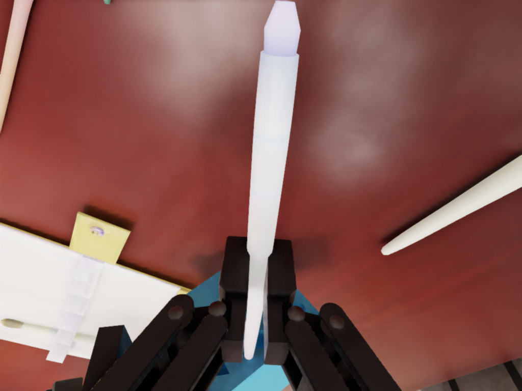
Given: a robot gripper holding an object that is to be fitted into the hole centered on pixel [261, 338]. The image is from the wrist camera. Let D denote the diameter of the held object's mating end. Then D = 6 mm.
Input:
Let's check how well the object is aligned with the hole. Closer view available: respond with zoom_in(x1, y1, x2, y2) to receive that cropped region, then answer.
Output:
zoom_in(180, 291, 280, 391)
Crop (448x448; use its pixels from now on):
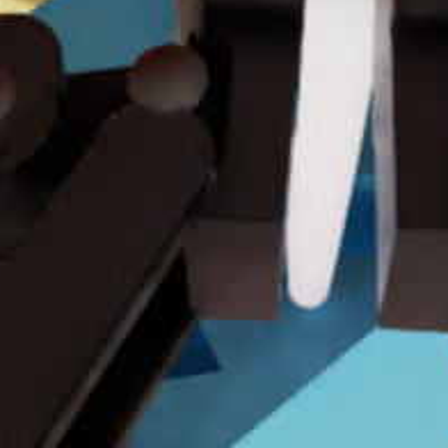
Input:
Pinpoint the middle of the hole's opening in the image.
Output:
(365, 214)
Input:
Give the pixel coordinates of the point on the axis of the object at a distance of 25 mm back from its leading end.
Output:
(319, 186)
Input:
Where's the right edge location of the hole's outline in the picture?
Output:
(403, 209)
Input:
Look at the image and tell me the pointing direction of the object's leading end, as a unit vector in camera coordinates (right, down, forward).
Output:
[-0.07, 0.76, 0.65]
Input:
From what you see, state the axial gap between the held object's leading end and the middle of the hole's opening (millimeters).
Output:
0.4 mm
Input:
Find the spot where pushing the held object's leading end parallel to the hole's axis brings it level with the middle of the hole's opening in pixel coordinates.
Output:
(309, 292)
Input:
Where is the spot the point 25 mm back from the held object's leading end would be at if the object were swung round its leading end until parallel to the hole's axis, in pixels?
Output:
(231, 183)
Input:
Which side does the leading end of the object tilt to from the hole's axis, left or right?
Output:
left
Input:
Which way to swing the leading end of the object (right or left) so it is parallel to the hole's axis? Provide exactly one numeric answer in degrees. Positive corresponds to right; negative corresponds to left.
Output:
+20
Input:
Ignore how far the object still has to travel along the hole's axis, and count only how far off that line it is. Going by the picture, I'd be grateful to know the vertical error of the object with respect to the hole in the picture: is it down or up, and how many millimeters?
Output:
Down, 7.6 mm
